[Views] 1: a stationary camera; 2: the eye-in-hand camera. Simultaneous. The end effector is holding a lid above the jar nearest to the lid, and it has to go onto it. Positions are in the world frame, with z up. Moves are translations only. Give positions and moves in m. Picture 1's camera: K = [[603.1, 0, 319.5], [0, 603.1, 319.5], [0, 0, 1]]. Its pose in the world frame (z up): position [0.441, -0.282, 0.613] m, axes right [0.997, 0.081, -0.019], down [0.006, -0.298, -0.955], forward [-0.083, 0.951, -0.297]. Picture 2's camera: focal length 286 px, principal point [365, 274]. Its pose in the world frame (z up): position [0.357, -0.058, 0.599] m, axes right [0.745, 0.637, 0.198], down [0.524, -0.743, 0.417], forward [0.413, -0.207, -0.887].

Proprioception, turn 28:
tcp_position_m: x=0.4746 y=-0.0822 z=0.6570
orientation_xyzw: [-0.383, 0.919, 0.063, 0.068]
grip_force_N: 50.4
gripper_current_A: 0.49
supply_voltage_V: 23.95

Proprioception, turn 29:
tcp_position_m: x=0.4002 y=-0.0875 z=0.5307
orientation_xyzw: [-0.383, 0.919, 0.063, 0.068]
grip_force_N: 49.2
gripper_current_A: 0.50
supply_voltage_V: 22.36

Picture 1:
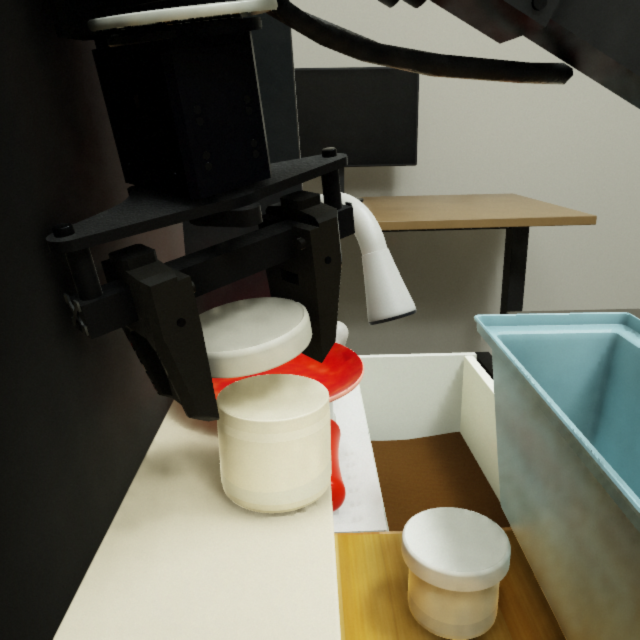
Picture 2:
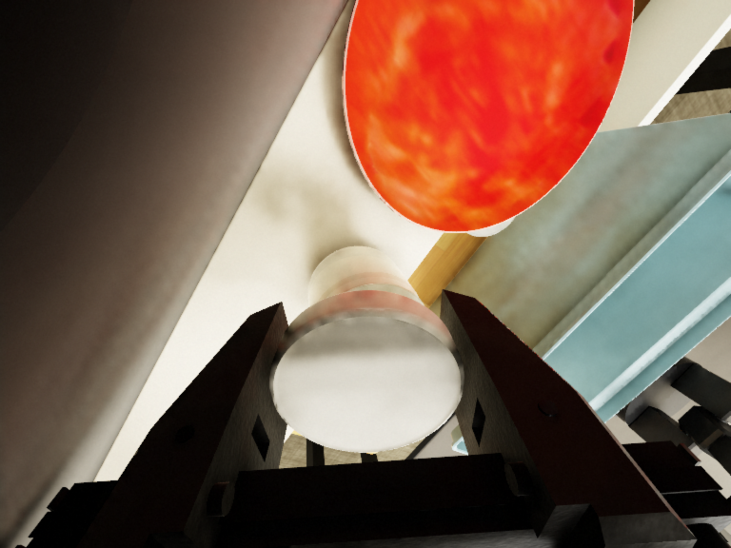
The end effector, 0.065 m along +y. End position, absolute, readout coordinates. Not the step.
x=0.4002 y=-0.0225 z=0.5307

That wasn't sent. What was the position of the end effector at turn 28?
x=0.4746 y=-0.0822 z=0.6570

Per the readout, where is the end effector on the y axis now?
-0.0875

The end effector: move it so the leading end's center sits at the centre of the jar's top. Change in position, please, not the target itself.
x=0.0081 y=-0.0005 z=-0.0181
